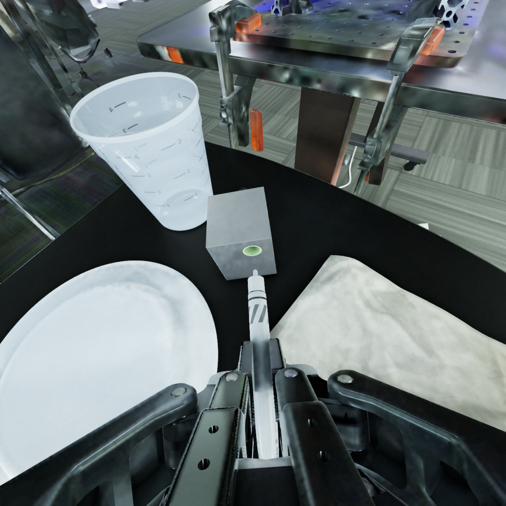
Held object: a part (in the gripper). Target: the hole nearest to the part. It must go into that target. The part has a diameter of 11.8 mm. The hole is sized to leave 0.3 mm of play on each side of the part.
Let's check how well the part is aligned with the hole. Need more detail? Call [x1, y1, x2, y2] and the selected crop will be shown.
[190, 220, 320, 350]
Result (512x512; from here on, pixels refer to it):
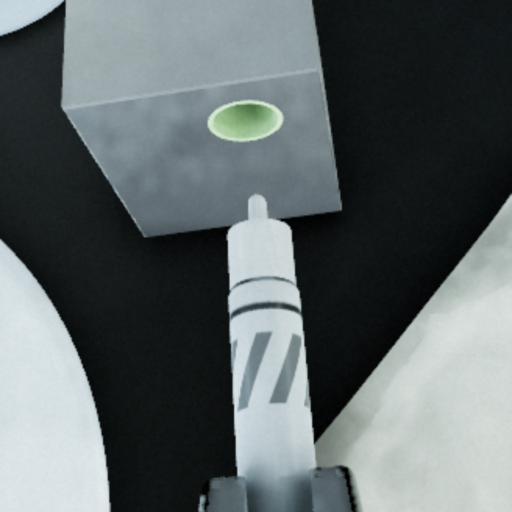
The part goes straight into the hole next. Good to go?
No. Shift the part 0.9 mm left and 2.8 mm farther from the camera. Then slide it straight in.
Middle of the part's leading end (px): [256, 195]
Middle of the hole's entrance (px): [245, 121]
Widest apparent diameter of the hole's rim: 66 px
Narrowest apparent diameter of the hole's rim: 35 px
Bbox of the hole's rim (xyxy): [213, 103, 278, 138]
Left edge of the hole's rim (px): [212, 124]
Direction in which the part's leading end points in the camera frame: [-0.06, -0.84, 0.54]
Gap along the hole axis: 17.4 mm
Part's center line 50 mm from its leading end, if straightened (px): [282, 495]
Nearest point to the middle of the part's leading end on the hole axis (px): [252, 203]
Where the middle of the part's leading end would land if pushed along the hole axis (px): [249, 113]
